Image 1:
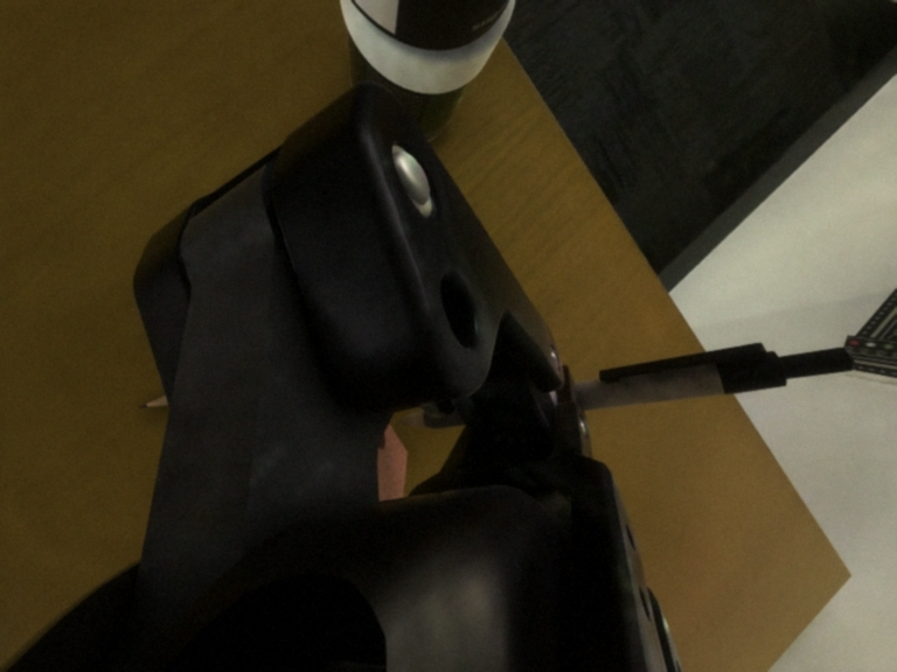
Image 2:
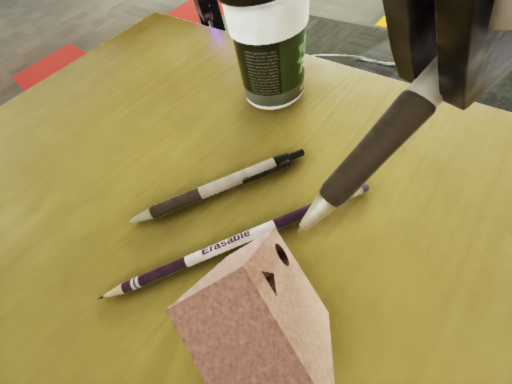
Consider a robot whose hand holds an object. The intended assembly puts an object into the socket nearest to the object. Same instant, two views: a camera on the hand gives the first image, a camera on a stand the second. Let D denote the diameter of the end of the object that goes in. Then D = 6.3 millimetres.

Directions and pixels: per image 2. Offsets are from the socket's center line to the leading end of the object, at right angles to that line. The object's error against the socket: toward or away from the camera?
Away
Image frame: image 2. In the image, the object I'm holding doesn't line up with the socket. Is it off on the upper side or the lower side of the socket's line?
upper
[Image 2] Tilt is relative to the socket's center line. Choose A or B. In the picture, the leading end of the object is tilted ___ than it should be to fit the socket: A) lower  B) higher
A
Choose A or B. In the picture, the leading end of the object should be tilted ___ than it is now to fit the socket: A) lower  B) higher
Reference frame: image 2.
B
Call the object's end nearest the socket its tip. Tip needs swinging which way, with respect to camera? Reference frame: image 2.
Toward the camera.
